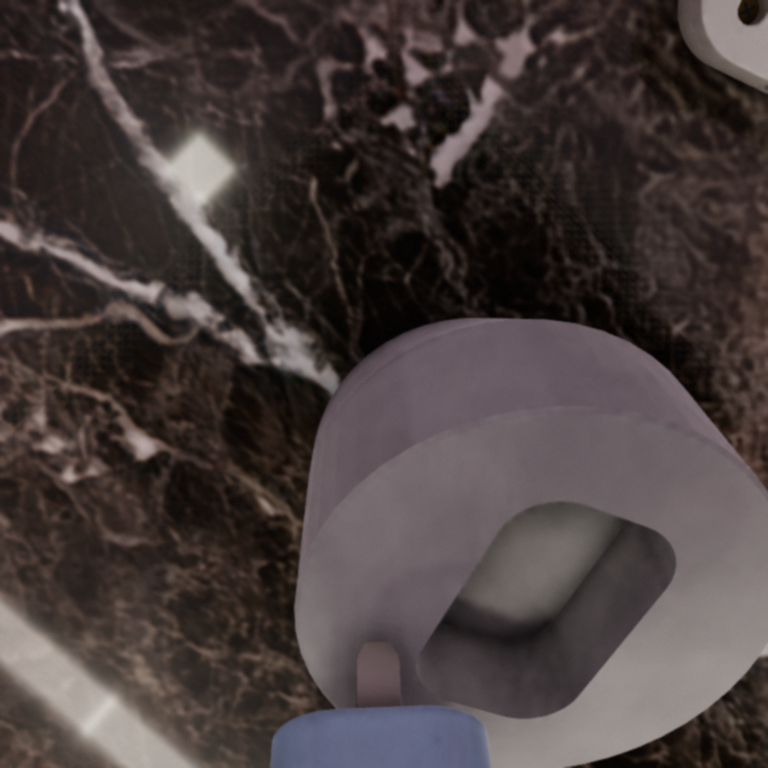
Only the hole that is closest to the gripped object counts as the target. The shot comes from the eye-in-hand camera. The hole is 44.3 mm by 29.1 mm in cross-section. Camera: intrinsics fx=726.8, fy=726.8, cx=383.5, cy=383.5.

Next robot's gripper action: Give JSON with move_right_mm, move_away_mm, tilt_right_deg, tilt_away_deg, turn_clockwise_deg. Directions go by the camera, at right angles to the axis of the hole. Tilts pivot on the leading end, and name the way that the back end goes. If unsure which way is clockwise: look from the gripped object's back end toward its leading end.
{"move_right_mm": 26.0, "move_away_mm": -1.3, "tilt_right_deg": 1, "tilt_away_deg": -13, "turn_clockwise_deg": 25}
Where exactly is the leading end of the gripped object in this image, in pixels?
(377, 664)
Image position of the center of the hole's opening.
(540, 620)
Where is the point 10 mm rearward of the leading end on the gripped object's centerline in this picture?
(379, 730)
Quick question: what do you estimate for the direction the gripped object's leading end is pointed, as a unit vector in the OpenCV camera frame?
[-0.04, -0.66, 0.75]
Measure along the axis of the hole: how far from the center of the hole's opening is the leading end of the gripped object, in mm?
3.3 mm
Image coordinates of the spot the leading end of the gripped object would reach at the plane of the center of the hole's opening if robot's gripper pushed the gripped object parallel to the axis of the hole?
(377, 647)
